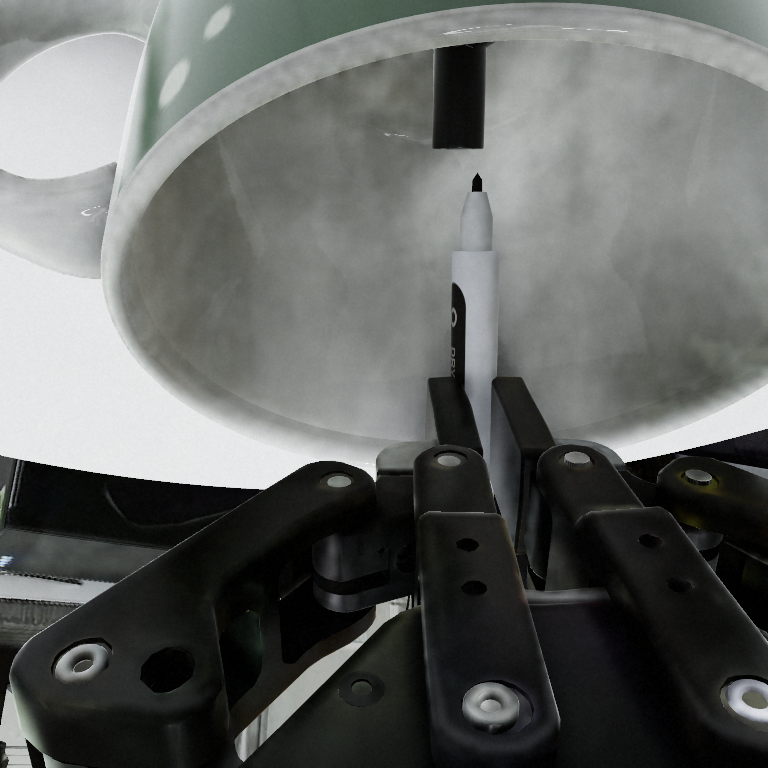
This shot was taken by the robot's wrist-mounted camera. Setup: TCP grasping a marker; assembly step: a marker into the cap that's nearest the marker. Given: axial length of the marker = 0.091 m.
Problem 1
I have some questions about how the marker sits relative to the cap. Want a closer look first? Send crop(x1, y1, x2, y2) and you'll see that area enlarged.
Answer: crop(370, 110, 570, 310)
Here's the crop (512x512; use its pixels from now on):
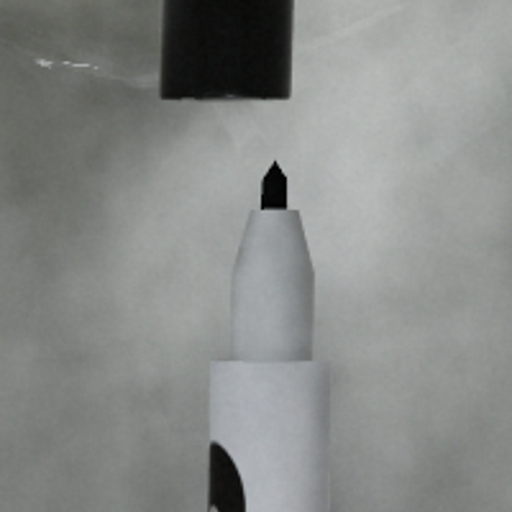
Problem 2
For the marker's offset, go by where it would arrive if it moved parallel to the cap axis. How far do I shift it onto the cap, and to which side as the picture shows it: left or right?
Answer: 4.1 mm to the left
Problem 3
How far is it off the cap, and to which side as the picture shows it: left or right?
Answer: 4.1 mm to the right
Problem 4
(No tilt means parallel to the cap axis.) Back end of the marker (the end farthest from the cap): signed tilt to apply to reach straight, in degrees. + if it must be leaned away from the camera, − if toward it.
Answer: 4.6°
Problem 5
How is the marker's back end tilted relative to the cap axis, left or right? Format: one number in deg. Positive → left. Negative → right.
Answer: -0.6
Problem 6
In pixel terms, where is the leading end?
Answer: (275, 159)
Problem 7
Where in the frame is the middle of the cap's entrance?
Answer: (225, 100)
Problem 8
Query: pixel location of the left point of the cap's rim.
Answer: (176, 100)
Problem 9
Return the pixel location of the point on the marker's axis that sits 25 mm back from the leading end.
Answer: (269, 470)
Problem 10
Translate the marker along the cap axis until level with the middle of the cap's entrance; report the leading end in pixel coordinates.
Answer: (276, 101)
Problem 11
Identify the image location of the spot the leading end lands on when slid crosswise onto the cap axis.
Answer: (223, 160)
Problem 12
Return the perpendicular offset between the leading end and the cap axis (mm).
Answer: 8.3 mm
